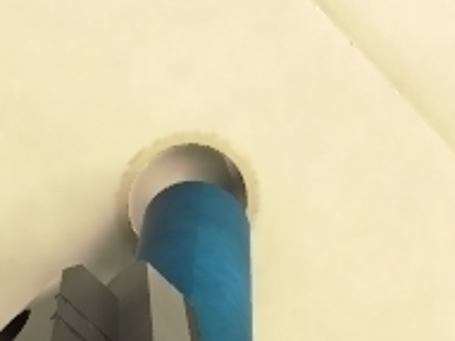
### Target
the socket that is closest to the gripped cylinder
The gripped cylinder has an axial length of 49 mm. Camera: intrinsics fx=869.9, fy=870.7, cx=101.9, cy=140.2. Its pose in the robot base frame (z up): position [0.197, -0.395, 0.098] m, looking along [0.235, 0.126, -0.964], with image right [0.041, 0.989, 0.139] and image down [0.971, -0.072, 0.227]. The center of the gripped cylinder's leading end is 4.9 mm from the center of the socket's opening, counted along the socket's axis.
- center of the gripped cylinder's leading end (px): (196, 228)
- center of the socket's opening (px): (187, 203)
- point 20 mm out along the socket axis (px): (225, 250)
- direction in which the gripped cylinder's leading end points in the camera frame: [0.15, -0.40, 0.90]
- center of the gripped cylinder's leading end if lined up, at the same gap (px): (195, 213)
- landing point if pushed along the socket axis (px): (188, 218)
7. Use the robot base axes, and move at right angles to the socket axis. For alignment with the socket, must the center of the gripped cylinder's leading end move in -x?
yes
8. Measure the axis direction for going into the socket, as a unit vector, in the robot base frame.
[0.00, 0.00, -1.00]
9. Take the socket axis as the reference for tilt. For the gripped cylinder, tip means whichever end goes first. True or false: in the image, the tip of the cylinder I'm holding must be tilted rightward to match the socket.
False
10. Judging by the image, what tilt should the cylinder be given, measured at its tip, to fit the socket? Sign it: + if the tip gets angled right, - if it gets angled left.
-16.4°
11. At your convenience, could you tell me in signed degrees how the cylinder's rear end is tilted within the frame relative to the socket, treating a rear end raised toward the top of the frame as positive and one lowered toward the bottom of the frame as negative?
-10.8°
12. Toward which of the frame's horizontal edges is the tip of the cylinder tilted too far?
Toward the top edge
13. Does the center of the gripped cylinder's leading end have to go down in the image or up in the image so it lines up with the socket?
up
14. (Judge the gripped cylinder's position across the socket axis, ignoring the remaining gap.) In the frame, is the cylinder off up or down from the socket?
down
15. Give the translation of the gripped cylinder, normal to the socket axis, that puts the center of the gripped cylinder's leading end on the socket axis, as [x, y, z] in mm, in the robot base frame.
[-2.3, 0.0, 0.0]
